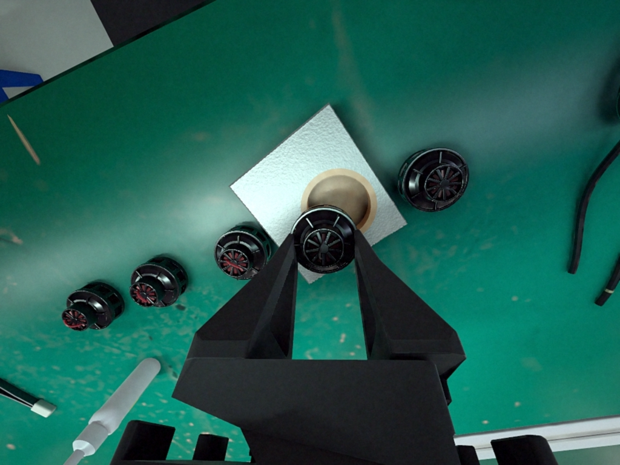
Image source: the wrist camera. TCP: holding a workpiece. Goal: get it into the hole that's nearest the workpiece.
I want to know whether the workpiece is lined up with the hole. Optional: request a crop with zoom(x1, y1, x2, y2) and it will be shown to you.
zoom(240, 140, 430, 330)
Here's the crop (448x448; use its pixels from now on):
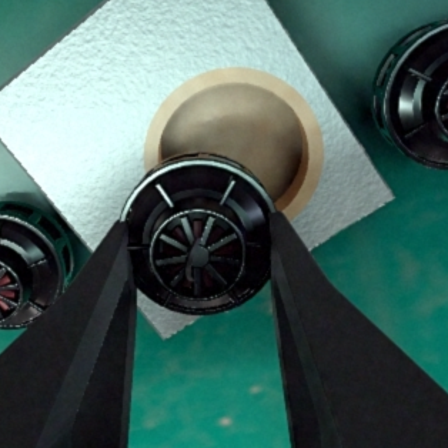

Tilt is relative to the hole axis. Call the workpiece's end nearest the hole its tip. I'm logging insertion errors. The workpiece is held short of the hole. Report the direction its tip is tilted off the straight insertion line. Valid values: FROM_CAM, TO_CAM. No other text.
FROM_CAM

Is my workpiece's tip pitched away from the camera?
Yes.

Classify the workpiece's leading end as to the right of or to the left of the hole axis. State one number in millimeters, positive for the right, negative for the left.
-9.3

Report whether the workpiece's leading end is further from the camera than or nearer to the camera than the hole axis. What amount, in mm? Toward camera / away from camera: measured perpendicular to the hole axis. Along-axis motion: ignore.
Further, 15.5 mm

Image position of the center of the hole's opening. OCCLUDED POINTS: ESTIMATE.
[232, 159]

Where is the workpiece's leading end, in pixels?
[199, 224]

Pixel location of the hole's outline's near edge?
[230, 82]

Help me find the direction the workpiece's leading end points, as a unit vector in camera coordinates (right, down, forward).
[0.07, -0.25, 0.96]

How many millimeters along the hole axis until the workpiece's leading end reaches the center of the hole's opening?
Unclear when looking along the axis: probably 0 to 11 mm. A side view would settle it.

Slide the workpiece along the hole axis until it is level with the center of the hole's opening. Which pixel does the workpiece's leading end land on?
[199, 216]

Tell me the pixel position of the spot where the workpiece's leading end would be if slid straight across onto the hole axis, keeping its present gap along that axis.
[233, 164]
